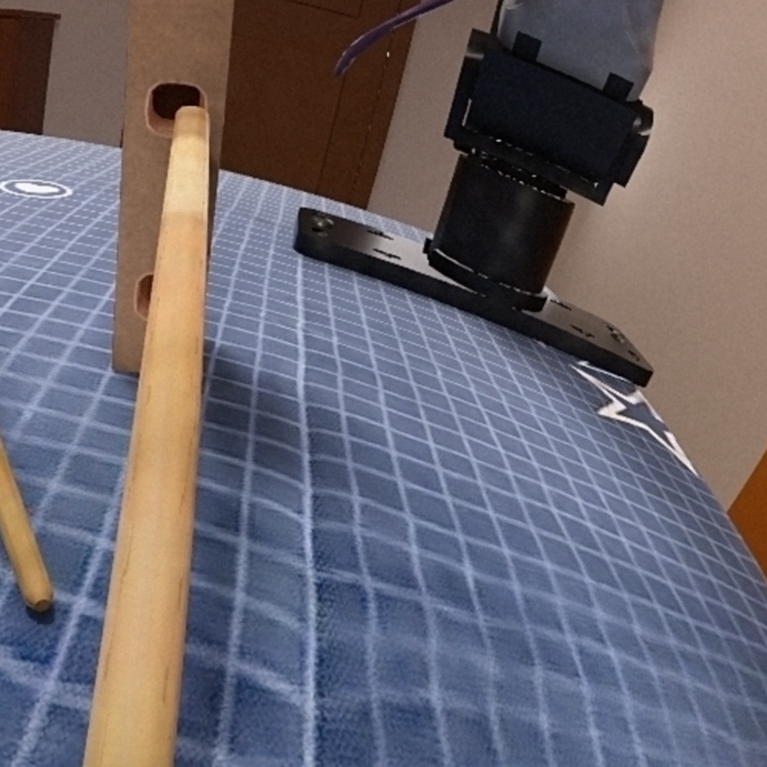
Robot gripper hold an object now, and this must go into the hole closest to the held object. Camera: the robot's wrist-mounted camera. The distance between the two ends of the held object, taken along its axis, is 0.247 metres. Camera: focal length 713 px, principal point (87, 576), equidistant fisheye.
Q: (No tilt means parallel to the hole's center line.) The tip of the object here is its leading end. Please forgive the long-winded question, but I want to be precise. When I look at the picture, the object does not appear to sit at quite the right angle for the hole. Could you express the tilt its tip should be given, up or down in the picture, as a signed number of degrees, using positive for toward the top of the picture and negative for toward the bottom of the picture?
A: -12.8°
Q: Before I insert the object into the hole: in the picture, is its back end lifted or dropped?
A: Dropped
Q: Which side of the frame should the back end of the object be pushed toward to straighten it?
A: Right
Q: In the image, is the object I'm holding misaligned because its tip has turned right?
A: Yes
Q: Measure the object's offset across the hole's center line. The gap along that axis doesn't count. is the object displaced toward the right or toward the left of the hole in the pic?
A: toward the right
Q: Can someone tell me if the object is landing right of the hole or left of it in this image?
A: It's landing right of it.
